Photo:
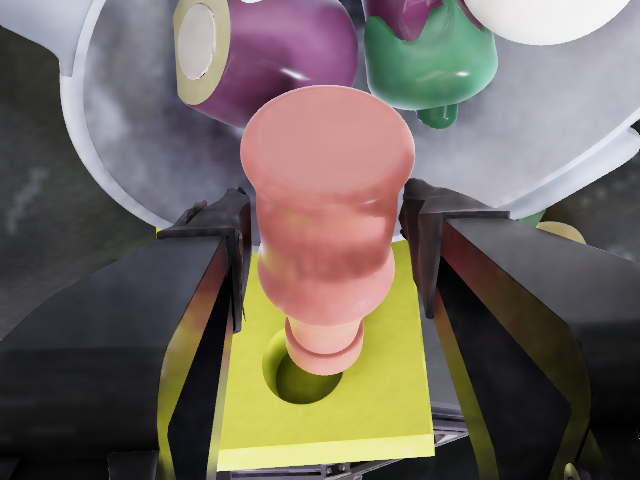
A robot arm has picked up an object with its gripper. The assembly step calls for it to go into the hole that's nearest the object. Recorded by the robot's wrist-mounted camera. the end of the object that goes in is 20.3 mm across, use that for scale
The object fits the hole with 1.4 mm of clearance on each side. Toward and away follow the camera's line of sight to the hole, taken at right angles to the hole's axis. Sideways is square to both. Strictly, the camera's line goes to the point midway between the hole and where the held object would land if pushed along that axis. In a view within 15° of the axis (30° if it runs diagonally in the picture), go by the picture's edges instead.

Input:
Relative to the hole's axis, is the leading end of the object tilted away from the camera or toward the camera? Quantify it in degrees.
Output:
7° toward
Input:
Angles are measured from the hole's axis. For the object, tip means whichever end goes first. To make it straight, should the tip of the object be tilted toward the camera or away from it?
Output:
The tip should be tilted 7° away from the camera.
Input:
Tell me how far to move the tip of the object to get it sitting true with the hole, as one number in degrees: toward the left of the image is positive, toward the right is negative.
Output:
-14°
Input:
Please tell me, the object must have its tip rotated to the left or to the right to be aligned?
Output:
To the right.
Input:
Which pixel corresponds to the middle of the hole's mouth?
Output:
(303, 362)
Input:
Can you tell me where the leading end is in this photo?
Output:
(324, 342)
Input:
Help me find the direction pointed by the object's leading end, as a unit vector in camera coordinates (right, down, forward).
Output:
[0.00, 0.61, 0.79]
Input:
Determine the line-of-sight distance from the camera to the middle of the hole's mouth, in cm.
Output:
19.3 cm
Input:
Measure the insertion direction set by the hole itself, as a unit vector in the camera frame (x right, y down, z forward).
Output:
[0.15, 0.42, 0.89]
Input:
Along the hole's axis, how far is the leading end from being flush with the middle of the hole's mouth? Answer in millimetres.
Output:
7.0 mm
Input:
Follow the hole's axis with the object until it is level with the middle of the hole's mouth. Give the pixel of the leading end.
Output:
(327, 349)
